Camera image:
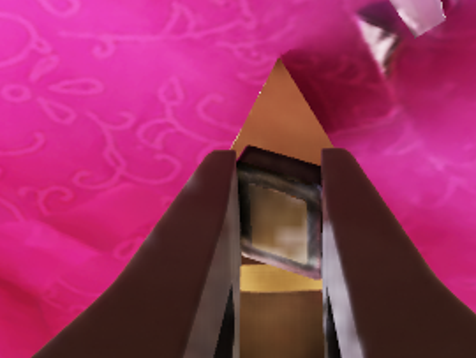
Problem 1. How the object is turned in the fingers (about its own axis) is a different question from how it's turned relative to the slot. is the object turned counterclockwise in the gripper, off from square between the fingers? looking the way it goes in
no
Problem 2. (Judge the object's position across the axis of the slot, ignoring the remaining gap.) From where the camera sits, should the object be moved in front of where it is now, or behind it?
in front
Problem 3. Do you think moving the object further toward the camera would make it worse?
No
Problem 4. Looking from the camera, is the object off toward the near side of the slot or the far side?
Far side
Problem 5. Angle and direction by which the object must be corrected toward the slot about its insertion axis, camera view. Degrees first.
25° counterclockwise
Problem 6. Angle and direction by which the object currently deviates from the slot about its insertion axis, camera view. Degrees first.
25° clockwise
